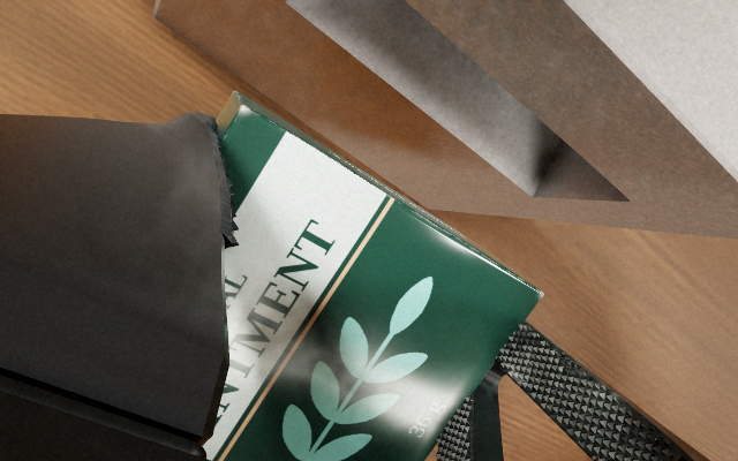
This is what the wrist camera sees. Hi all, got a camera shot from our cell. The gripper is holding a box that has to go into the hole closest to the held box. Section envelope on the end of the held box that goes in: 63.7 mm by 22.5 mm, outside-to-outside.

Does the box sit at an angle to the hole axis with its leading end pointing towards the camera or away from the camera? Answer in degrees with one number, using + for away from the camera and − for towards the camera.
-15

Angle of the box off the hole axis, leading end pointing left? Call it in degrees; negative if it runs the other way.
-4

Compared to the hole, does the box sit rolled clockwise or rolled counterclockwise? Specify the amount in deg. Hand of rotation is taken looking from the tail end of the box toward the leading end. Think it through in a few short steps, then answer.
Across its leading end, its midline runs from (238, 94) to (518, 266)
Matched to the hole, that would run from (238, 94) to (517, 266)
So it's rolled about 0°
Answer: 0°

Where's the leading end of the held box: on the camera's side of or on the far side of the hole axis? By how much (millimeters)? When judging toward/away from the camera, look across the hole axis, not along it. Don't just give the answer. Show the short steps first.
Leading end at (396, 191), hole at (461, 102)
Gap along the axis ≈ 20.3 mm
Pushed straight in, it lands at (448, 96)
Its miss has a component of 0.5 px away from the camera
Scale that way ≈ 2.25 px/mm
Offset = 0.5 / 2.25 = 0.2 mm
Answer: Far side, 0.2 mm
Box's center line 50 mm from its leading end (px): (253, 413)
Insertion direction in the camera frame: [0.48, -0.87, 0.14]
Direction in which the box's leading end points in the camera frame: [0.54, -0.83, -0.12]
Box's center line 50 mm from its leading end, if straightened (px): (254, 449)
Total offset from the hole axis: 2.7 mm
